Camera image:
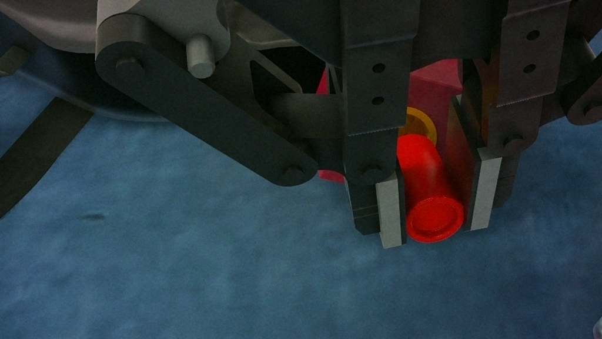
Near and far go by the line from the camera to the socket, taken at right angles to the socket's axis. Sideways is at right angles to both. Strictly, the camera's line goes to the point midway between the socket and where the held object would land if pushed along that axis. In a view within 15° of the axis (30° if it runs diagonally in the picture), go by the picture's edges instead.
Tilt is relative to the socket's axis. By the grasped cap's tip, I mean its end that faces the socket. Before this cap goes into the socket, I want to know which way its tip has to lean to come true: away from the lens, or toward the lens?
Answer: Away from the lens
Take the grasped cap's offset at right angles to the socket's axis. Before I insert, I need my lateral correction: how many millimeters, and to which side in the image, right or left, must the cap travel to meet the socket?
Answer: 1.9 mm, left
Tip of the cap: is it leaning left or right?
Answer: Right.
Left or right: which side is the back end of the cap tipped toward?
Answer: Left
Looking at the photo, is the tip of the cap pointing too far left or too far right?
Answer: It's pointing too far right.
